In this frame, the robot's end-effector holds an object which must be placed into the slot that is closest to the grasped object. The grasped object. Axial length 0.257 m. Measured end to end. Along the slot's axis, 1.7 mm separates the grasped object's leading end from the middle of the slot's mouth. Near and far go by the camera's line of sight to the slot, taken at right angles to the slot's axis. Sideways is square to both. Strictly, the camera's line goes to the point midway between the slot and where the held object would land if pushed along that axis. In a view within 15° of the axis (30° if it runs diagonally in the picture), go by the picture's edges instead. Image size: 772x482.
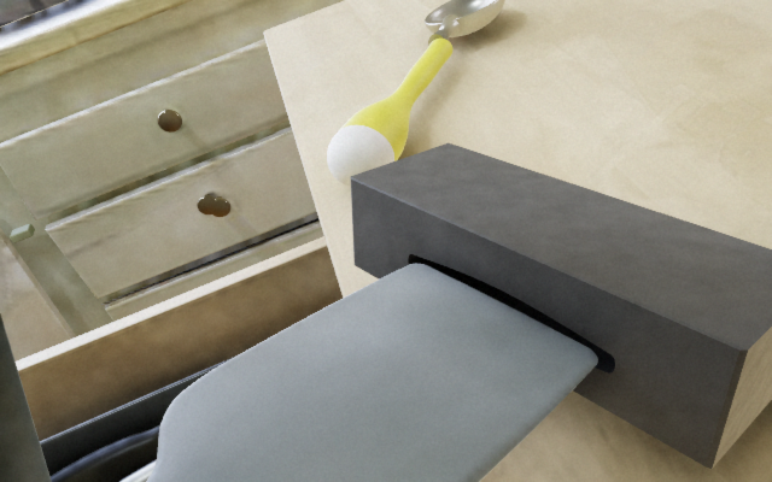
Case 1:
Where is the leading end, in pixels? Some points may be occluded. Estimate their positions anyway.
(499, 301)
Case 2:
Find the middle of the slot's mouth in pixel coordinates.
(498, 305)
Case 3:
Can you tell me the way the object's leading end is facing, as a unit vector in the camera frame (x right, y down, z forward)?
[0.74, -0.41, 0.54]
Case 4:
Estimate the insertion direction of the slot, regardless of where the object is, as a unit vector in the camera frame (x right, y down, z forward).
[0.74, -0.32, 0.58]
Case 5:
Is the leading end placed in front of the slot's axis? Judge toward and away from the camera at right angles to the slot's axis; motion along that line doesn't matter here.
Yes
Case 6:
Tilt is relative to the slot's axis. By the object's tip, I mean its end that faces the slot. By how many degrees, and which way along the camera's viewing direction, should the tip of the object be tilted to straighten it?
4° away from the camera
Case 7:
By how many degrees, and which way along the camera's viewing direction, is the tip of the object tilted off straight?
4° toward the camera
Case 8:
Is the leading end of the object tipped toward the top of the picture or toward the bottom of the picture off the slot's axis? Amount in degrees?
Up, 4°
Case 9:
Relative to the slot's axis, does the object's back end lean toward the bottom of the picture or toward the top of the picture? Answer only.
Down
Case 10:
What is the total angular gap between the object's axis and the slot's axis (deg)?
6°
